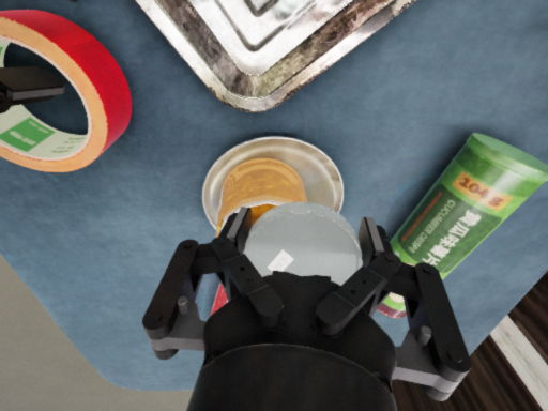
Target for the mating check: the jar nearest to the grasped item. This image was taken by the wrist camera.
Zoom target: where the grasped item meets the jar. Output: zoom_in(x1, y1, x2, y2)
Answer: zoom_in(170, 120, 420, 370)
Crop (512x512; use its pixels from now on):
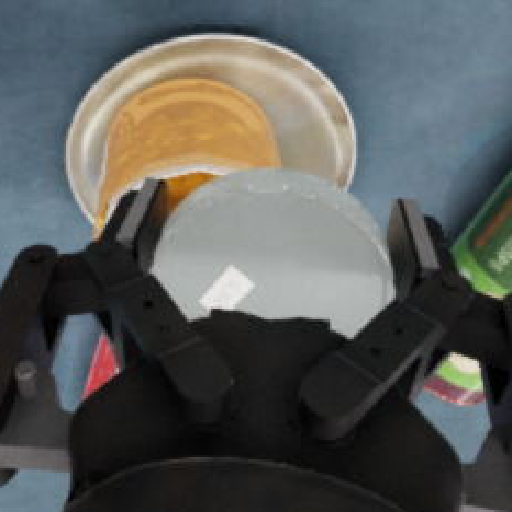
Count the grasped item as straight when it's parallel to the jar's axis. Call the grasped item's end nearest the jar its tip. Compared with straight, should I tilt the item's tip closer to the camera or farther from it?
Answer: Closer to the camera.
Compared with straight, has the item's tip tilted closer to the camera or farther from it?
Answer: Farther from the camera.
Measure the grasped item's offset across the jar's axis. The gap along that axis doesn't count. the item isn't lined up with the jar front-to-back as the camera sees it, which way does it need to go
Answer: back, away from the camera
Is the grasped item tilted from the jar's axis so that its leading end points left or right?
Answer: Right
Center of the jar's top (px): x=196, y=244
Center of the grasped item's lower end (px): x=270, y=273
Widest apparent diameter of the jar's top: 189 px
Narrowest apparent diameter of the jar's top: 135 px
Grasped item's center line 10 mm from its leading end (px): x=269, y=289
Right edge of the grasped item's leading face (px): x=390, y=270
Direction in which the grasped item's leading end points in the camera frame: [0.12, -0.40, 0.91]
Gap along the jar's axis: 2.50 cm
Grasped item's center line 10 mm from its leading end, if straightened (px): x=273, y=295
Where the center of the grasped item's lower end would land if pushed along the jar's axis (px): x=261, y=227
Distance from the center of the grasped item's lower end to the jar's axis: 2.74 cm
